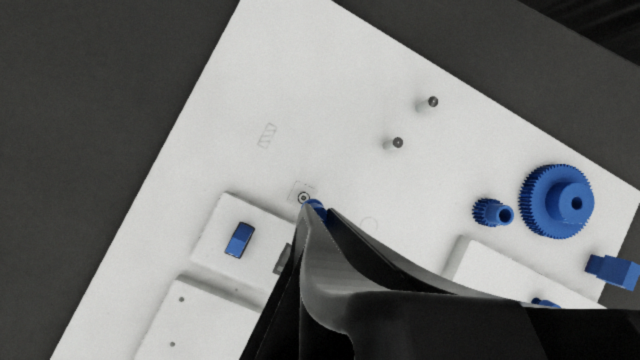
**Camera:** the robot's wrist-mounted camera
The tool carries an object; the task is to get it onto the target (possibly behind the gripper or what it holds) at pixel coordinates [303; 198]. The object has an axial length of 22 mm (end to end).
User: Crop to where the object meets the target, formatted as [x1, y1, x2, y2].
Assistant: [260, 160, 360, 260]
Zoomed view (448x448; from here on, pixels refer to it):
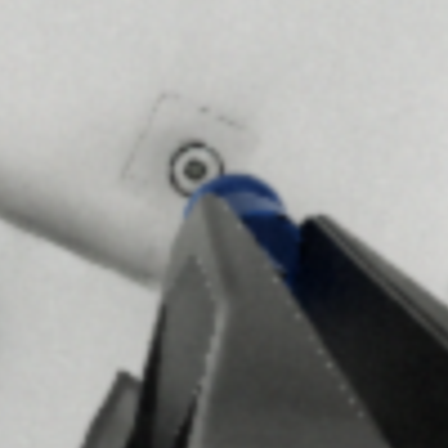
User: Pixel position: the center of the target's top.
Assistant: (196, 171)
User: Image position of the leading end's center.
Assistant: (232, 221)
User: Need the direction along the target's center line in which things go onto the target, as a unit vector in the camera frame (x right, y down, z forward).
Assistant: [-0.14, -0.02, 0.99]
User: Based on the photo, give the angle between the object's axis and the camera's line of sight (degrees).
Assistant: 23°
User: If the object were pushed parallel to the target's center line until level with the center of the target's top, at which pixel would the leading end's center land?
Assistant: (221, 207)
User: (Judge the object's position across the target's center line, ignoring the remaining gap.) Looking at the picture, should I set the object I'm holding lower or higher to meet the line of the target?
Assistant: higher
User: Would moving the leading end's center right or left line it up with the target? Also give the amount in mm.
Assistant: left, 4 mm
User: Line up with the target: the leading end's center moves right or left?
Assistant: left
